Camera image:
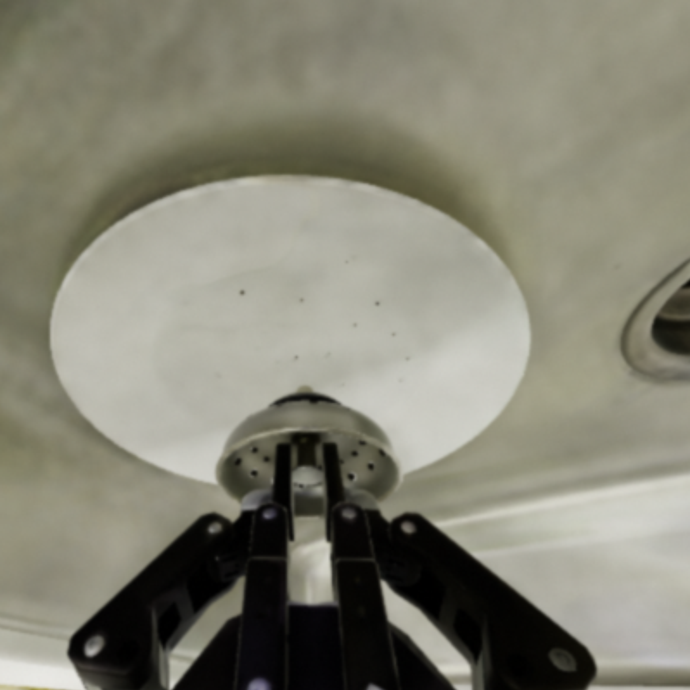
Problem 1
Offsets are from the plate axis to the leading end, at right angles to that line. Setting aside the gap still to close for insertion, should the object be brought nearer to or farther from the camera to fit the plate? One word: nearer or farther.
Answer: farther
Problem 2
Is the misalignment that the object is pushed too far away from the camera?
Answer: No
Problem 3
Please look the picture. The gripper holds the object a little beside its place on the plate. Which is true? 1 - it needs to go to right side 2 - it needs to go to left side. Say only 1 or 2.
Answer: 2
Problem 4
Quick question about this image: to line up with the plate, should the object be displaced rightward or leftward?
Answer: It should be displaced leftward.
